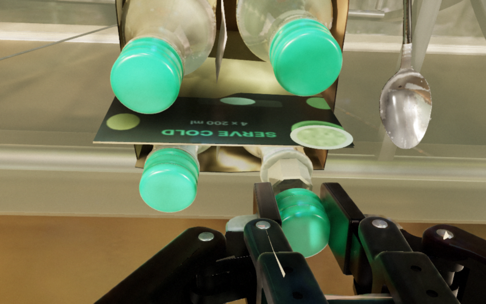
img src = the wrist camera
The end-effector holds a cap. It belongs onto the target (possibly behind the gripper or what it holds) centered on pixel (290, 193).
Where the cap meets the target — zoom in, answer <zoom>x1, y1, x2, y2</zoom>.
<zoom>250, 160, 350, 260</zoom>
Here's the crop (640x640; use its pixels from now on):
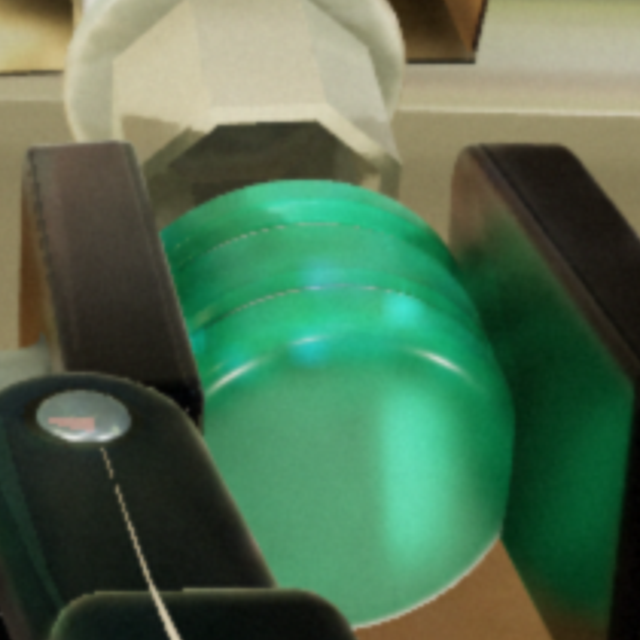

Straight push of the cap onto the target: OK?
Not yet. Swing the cap's rear end 2° left and 5° away from the camera, pivoting on its leading end. Shift the cap 3.5 mm toward the camera. Then push it straight on.
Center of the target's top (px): (261,213)
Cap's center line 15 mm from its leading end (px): (323,472)
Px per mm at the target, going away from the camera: 10.9
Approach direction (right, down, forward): [-0.04, -0.55, 0.83]
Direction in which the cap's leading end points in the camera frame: [-0.05, -0.47, 0.88]
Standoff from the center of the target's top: 8.2 mm
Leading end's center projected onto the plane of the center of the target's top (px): (266,251)
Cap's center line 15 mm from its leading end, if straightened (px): (318,490)
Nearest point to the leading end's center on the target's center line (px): (278,290)
